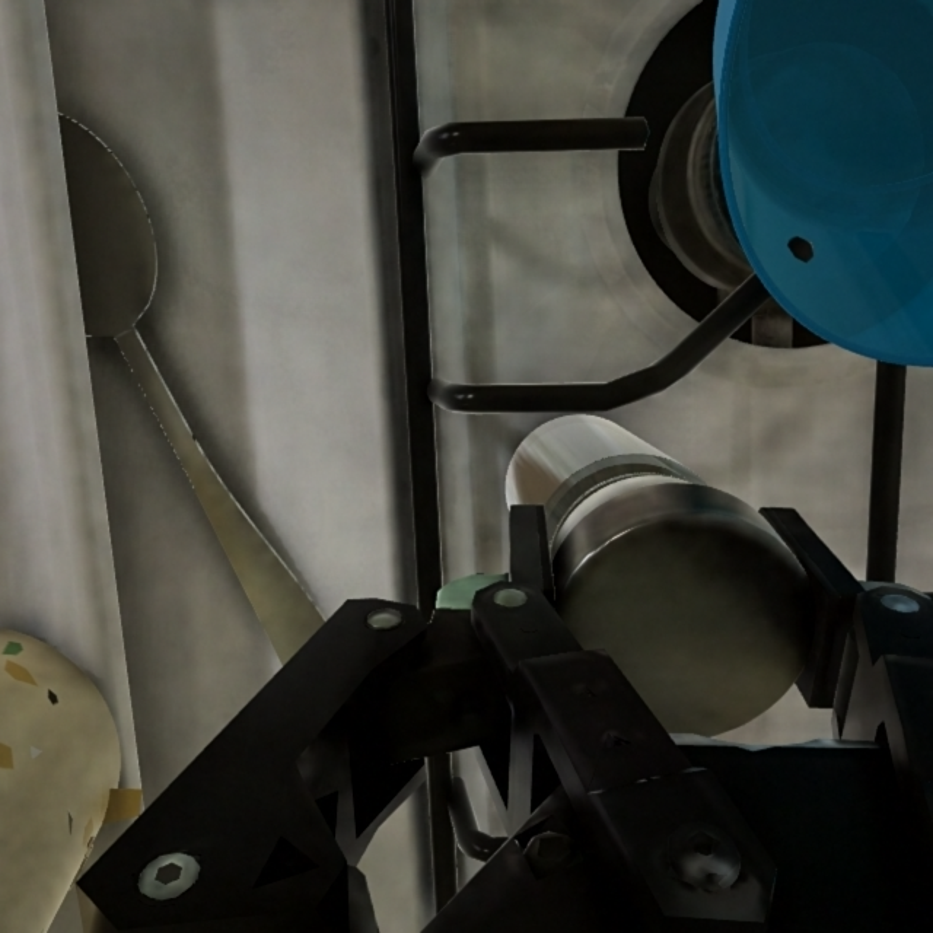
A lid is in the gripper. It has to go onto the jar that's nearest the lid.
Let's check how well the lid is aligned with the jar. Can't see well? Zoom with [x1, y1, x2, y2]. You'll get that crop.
[480, 390, 860, 770]
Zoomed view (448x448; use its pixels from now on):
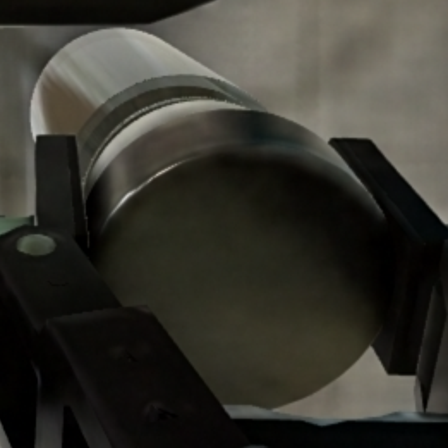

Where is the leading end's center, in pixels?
(219, 240)

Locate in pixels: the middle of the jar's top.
(206, 228)

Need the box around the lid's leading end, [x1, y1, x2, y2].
[76, 107, 364, 360]

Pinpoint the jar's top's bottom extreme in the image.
(201, 344)

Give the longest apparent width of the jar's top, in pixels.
249 px

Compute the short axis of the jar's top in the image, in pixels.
231 px

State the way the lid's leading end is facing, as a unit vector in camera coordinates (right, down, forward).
[0.02, -0.35, 0.94]

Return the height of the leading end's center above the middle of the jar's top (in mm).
6.3 mm

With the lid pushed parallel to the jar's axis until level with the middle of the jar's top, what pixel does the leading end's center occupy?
(209, 227)

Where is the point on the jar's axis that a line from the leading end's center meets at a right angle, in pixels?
(217, 241)

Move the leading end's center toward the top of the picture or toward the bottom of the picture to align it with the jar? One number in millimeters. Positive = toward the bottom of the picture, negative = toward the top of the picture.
0.1

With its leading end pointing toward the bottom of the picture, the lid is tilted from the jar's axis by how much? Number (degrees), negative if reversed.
-10.1
